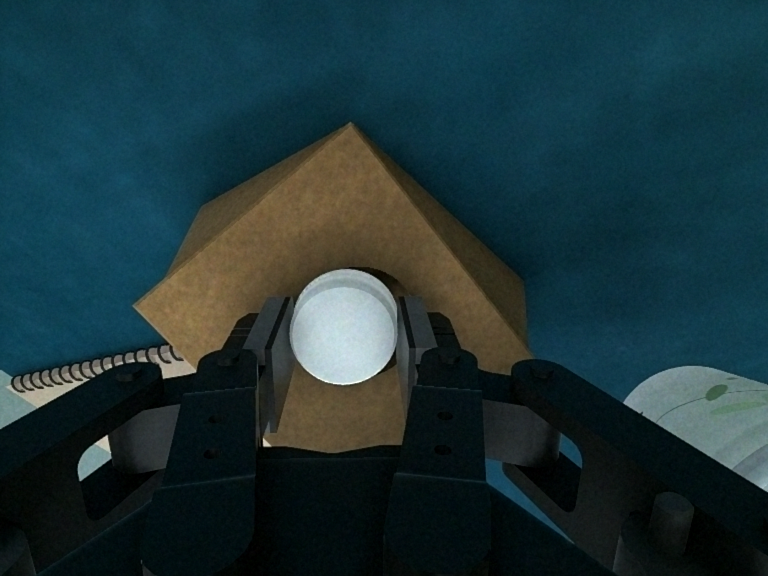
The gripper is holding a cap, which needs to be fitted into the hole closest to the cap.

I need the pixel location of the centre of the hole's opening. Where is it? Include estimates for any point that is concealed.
[358, 323]
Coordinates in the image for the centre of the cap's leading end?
[346, 318]
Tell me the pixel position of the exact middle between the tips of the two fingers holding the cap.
[345, 336]
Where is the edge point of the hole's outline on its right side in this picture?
[417, 322]
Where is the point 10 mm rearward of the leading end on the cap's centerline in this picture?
[345, 329]
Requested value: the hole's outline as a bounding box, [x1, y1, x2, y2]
[300, 266, 417, 377]
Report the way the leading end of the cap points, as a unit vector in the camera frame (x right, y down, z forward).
[-0.04, -0.25, 0.97]
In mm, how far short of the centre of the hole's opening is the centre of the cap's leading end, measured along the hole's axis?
2 mm
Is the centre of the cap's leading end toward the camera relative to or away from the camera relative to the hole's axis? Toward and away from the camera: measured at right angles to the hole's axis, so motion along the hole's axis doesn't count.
toward
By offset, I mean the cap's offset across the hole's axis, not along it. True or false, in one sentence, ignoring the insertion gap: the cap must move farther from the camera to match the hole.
True, it must move farther from the camera.
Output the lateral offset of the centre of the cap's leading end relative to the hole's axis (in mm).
4
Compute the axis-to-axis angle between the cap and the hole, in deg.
1.2
